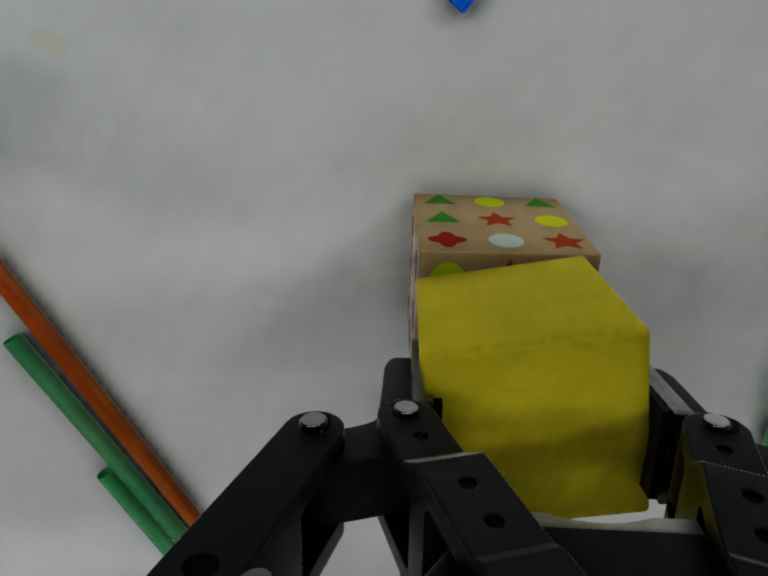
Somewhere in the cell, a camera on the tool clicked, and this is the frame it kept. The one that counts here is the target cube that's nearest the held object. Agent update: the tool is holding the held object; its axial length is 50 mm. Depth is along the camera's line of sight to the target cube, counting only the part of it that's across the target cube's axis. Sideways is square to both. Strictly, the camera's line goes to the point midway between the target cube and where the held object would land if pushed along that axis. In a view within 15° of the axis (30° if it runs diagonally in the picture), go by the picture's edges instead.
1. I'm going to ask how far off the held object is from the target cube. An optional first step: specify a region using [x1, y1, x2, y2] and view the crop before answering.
[320, 190, 640, 510]
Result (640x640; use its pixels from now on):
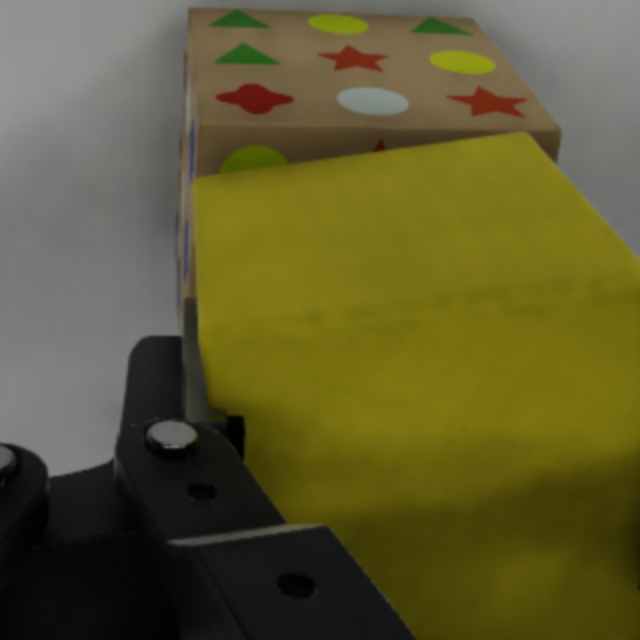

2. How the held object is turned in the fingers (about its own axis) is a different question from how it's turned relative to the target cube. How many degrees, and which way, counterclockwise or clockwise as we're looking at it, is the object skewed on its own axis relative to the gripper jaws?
10 degrees counterclockwise

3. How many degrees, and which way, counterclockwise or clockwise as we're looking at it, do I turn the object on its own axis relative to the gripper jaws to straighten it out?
10 degrees clockwise

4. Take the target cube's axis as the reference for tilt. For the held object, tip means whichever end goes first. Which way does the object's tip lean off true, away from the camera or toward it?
Away

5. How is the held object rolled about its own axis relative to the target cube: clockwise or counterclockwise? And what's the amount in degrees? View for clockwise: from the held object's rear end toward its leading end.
counterclockwise, 11°

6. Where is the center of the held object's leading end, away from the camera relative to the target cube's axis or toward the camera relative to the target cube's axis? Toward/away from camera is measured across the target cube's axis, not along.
away

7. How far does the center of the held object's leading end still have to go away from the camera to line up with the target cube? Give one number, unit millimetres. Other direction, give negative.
-1

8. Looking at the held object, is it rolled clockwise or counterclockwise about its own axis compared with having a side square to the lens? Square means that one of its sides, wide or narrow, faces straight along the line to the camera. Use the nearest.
clockwise
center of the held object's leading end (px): [371, 301]
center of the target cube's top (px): [363, 284]
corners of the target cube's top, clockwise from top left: [198, 123], [569, 132], [506, 424], [183, 417]
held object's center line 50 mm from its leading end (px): [440, 497]
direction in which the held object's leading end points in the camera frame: [0.04, -0.37, 0.93]
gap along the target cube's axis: 4 mm
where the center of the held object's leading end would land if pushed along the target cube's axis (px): [367, 288]
